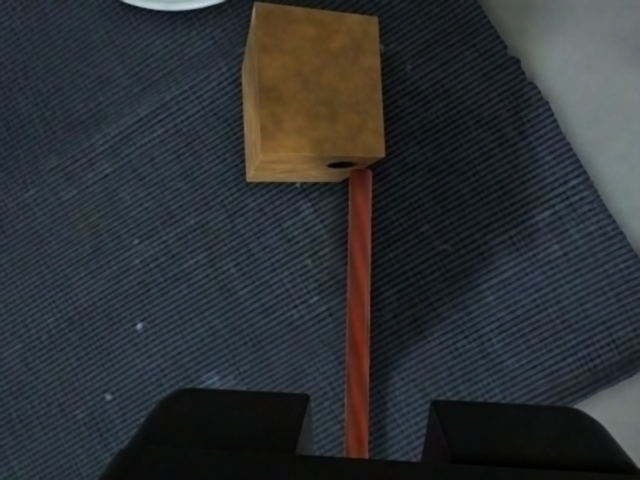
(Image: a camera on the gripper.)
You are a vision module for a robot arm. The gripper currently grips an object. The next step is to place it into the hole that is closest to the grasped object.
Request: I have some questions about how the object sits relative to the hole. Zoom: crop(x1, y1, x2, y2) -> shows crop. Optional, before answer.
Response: crop(330, 120, 440, 230)
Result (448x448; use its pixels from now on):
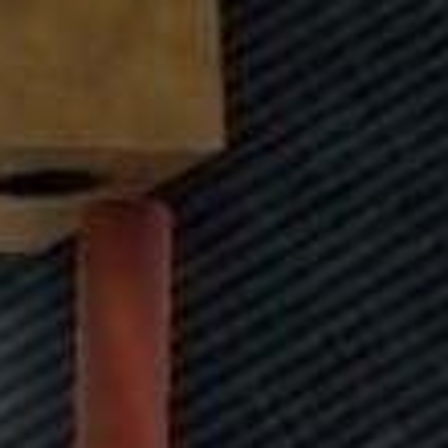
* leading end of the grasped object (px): [125, 209]
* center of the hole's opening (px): [48, 184]
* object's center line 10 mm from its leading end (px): [123, 316]
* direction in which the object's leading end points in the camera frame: [0.03, -0.99, 0.10]
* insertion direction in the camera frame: [-0.05, -1.00, 0.03]
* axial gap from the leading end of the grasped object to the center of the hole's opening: 3 mm
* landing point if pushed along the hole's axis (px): [123, 180]
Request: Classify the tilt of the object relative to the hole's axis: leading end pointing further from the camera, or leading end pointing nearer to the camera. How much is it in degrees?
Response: further, 5 degrees
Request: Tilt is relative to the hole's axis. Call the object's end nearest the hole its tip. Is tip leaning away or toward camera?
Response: away
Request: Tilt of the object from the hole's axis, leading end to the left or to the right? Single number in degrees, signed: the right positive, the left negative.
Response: 4
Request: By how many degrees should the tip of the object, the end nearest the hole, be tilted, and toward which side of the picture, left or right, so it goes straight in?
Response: 4° to the left
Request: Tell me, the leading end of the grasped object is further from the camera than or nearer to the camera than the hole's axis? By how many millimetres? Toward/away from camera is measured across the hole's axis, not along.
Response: further, 1 mm
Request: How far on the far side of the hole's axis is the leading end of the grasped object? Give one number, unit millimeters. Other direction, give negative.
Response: 1
